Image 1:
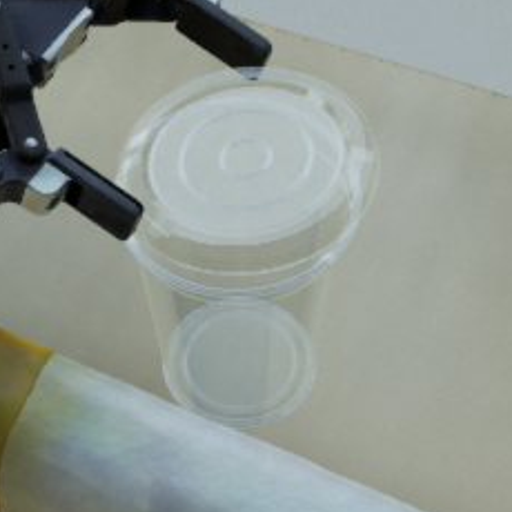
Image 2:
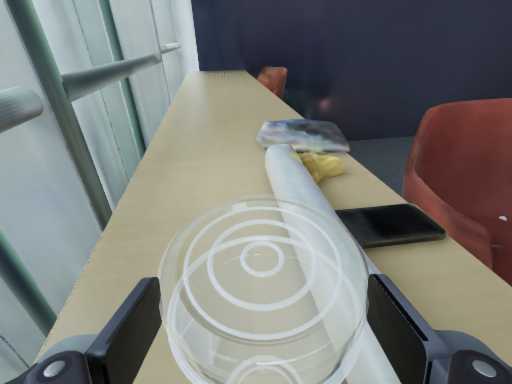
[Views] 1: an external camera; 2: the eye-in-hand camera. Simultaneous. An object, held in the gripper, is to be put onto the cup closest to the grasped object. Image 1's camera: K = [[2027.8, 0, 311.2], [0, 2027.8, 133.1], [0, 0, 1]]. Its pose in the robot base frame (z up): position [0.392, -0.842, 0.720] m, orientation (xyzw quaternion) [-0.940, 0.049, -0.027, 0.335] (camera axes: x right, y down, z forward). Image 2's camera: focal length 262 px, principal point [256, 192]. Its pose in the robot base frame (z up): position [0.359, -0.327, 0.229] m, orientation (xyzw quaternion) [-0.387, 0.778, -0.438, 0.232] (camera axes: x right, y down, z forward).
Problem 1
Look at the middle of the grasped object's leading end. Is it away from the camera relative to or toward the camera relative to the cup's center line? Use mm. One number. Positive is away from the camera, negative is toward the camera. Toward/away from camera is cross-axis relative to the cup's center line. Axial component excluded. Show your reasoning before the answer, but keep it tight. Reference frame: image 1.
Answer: Image 1: bottom at [248, 172], cup at [237, 191]
Image 2: bottom at [262, 268], cup at [264, 294]
Let g be the gap along the axis, d the offset away from image 1's camera, and s the offset to the right in image 1
s ≈ 4.2 mm
In image 1 it looks 6.9 mm out along the axis: 0.61 g + 0.79 d = 6.9
In image 2 it looks 11.9 mm out along the axis: 0.62 g - 0.43 d + 0.66 s = 11.9
Solving: g = 13.5 mm, d = -1.7 mm
=> -1.7

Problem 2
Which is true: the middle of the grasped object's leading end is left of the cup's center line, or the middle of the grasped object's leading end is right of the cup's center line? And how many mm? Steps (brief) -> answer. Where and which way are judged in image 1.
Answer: Bottom at [248, 172], cup at [237, 191]
Gap along the axis ≈ 13.7 mm
Pushed straight on, it lands at [248, 195]
Its miss has a component of 11.1 px right
Scale that way ≈ 2.68 px/mm
Offset = 11.1 / 2.68 = 4.1 mm
=> 4.1 mm right

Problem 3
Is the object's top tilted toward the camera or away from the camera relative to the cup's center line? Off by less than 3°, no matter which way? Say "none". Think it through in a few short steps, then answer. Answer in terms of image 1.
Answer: Bottom at [248, 172]
10 mm back along its center line: [245, 154]
If it were straight, that would be at [248, 155]
The difference has a component of 1.4 px away from the camera
At about 2.14 px/mm, that's 1.4 / 2.14 = 0.7 mm
Its top leans asin(0.7 / 10) = 4° that way, so its bottom points toward the camera
=> away

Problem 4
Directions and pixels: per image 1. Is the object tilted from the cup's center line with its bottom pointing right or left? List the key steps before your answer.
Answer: Bottom at [248, 172]
10 mm back along its center line: [245, 154]
If it were straight, that would be at [248, 155]
The difference has a component of 2.9 px left
At about 2.75 px/mm, that's 2.9 / 2.75 = 1.1 mm
Its top leans asin(1.1 / 10) = 6° that way, so its bottom points right
=> right
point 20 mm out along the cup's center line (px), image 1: [236, 158]
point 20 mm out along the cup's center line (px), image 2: [264, 265]
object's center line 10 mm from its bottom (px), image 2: [262, 255]
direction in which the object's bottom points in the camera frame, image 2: [0.02, 0.79, 0.61]
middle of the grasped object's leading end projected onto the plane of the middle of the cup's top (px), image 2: [262, 287]

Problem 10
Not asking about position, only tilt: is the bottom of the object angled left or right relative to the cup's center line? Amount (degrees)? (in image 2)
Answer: 0°
